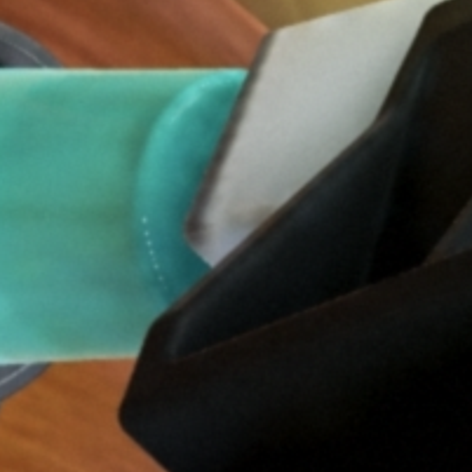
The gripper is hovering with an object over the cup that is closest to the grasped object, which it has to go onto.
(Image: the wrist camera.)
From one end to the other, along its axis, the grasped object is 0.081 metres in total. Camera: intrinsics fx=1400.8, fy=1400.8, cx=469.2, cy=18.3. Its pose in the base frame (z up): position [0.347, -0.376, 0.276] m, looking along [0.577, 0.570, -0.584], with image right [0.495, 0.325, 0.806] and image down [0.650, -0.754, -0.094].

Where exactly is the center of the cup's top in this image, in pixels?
(252, 209)
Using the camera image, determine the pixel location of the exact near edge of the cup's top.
(142, 211)
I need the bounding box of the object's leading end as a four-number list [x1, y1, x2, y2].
[174, 27, 411, 396]
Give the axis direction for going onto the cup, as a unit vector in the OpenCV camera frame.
[-0.81, 0.09, 0.58]
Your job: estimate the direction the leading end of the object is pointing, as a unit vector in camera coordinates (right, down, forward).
[-0.82, 0.28, 0.50]
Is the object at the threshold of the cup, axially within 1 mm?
no
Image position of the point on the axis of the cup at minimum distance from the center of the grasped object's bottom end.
(306, 207)
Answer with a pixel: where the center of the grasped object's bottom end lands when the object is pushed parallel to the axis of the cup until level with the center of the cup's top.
(252, 209)
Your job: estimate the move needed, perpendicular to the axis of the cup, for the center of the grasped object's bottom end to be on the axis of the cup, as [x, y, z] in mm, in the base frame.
[-0.1, 0.1, 0.0]
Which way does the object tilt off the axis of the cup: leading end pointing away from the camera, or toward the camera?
toward
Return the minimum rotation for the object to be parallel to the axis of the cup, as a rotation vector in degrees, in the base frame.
[11, 4, 0]
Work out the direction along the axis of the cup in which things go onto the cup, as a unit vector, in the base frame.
[0.00, 0.00, -1.00]
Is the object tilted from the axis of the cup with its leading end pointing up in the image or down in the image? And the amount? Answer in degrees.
down, 11°
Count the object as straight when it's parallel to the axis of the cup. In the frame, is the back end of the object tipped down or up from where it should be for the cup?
up
